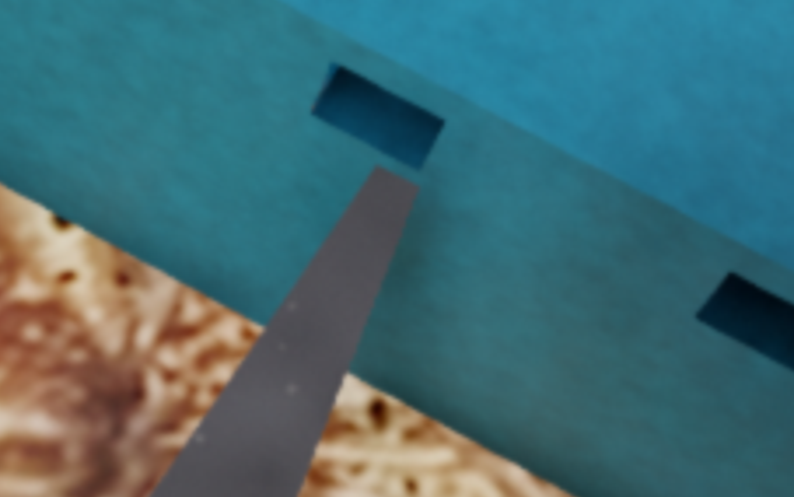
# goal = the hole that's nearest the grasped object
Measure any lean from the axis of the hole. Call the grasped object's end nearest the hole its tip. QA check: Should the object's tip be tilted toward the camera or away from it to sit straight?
The tip should be tilted 6° toward the camera.
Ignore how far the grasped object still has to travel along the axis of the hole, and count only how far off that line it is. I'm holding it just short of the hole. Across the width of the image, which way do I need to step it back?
To the left.
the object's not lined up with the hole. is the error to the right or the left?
to the right
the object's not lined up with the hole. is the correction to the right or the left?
to the left
